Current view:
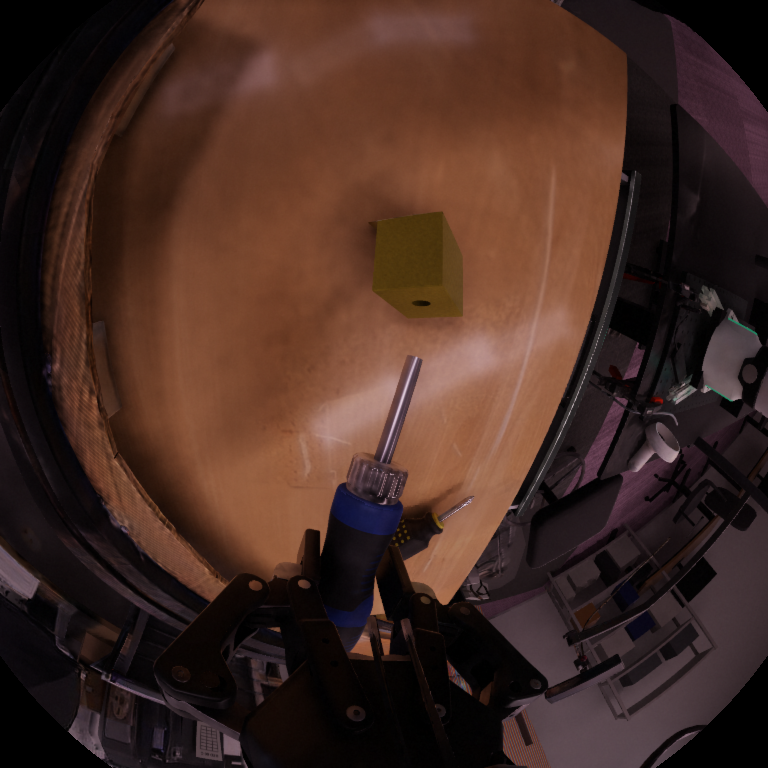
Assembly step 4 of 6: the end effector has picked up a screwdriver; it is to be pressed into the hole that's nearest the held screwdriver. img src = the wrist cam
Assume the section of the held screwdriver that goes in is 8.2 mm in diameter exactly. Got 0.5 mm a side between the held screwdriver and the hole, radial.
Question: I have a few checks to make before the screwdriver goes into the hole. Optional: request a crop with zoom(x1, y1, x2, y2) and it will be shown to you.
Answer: zoom(340, 280, 480, 420)
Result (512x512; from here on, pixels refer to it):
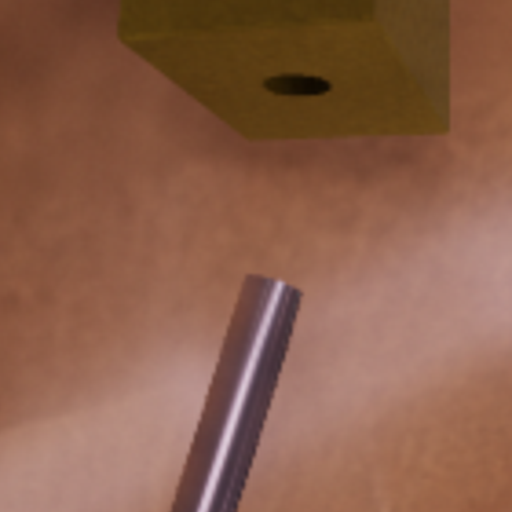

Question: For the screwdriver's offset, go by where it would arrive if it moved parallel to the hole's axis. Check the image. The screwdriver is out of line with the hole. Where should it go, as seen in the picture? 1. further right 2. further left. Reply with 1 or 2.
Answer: 1

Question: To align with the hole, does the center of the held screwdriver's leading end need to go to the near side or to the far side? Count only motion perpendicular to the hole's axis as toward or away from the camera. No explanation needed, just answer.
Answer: near side

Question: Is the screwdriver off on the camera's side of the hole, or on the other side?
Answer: the other side

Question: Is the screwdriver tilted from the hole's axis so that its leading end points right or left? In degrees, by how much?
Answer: right, 14°
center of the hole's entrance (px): (296, 85)
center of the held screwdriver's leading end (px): (274, 284)
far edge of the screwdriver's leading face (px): (274, 288)
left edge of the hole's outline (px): (261, 84)
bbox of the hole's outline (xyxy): [261, 74, 331, 96]
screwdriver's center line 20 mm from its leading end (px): (228, 431)
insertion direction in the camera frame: [0.06, -1.00, 0.06]
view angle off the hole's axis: 72°
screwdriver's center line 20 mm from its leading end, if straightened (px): (265, 438)
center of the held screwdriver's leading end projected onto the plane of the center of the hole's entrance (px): (282, 96)
